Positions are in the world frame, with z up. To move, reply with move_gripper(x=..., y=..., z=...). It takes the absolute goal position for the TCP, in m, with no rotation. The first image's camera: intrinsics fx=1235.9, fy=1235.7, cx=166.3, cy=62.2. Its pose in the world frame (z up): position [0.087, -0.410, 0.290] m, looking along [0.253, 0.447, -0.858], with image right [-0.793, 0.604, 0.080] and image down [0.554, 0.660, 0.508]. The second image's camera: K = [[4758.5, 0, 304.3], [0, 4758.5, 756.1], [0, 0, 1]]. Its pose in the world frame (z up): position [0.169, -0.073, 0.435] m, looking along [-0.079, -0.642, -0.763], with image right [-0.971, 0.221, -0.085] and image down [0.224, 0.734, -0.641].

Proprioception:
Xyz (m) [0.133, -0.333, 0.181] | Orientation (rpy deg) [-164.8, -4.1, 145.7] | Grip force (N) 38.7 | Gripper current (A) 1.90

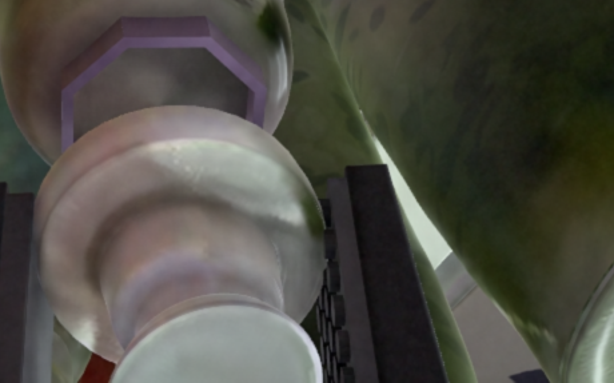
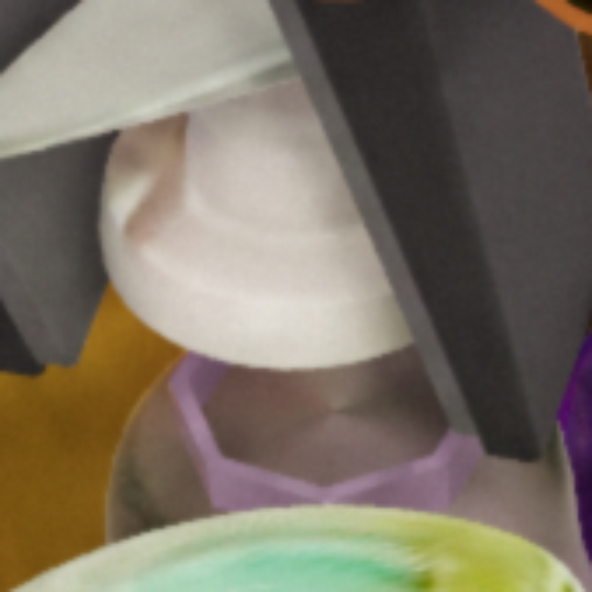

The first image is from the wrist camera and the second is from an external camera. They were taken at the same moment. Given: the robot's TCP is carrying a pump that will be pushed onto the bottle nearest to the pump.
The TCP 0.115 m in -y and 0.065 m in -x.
move_gripper(x=0.068, y=-0.448, z=0.181)
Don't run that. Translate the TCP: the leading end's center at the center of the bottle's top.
move_gripper(x=0.132, y=-0.334, z=0.164)
